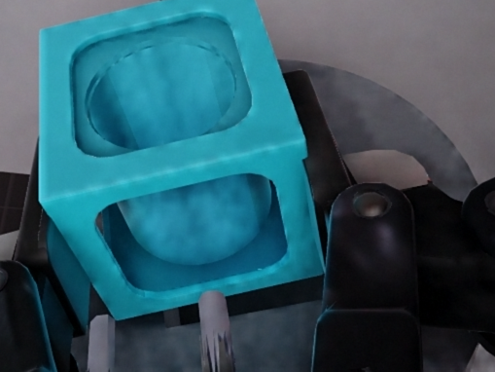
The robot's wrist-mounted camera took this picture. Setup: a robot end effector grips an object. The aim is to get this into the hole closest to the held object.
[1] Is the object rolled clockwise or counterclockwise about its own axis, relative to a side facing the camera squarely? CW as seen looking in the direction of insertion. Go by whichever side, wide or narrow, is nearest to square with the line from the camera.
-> clockwise
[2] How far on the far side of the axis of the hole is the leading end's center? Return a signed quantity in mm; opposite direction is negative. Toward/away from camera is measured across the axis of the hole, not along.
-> -4
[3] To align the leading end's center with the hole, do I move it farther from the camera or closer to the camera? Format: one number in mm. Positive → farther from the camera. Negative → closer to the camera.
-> 4
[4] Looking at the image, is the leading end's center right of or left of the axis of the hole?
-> left
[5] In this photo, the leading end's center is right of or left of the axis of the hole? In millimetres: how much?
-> left, 9 mm
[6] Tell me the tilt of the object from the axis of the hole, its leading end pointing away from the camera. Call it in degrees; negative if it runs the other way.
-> -1.3
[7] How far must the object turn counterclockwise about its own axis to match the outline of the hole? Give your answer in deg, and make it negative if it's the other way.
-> -1.4
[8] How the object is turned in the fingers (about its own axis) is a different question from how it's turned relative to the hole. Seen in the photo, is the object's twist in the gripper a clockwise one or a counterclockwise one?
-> It's a counterclockwise twist.
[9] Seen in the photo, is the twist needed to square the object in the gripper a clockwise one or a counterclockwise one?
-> It's a clockwise twist.
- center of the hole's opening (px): [245, 224]
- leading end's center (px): [201, 211]
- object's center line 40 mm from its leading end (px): [161, 94]
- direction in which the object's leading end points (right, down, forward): [0.18, 0.67, 0.71]
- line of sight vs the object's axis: 35.3°
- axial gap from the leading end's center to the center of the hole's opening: 18 mm
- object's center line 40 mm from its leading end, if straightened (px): [166, 96]
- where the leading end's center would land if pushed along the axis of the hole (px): [213, 248]
